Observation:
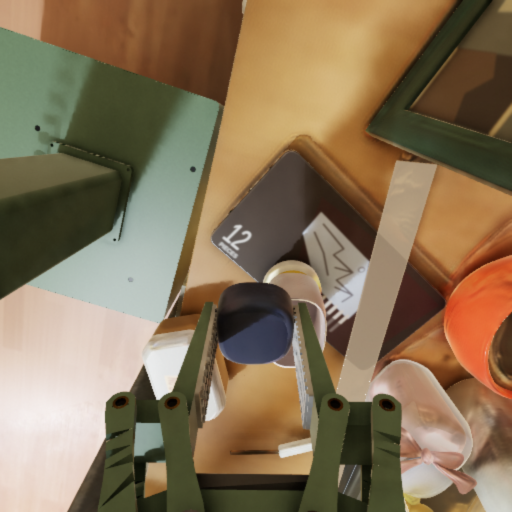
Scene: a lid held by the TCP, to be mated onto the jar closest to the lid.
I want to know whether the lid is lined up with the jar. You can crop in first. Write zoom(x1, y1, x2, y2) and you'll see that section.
zoom(120, 180, 340, 400)
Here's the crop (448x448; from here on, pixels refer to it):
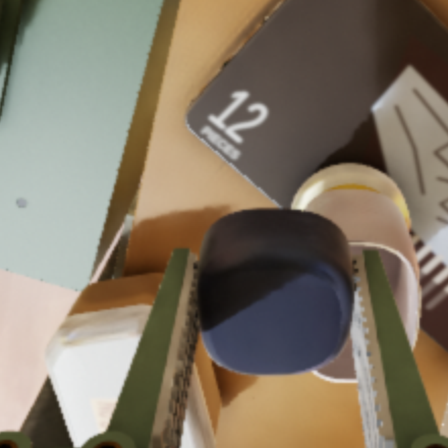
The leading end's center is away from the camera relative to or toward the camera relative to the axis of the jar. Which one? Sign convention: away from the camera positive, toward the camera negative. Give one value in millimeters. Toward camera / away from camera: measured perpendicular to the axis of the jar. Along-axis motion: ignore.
-25.2
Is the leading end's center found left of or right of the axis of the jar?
Left
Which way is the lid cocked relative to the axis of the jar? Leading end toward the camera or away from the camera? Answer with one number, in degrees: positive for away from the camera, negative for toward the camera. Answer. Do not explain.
-24
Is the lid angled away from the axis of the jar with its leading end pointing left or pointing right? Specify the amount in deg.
Left, 1°
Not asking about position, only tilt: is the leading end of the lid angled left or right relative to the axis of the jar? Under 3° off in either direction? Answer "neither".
neither
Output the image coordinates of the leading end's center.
(276, 275)
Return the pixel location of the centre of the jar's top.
(359, 314)
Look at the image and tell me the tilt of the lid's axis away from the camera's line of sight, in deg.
53°
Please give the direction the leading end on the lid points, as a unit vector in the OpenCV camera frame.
[-0.01, -0.68, 0.73]
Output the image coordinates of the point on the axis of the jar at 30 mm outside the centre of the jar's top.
(367, 368)
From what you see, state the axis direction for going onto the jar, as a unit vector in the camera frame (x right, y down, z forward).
[0.03, -0.33, 0.94]
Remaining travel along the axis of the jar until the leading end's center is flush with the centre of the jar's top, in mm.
17.7 mm
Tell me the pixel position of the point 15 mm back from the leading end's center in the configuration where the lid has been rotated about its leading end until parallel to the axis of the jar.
(274, 301)
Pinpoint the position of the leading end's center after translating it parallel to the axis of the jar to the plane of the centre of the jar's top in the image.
(277, 249)
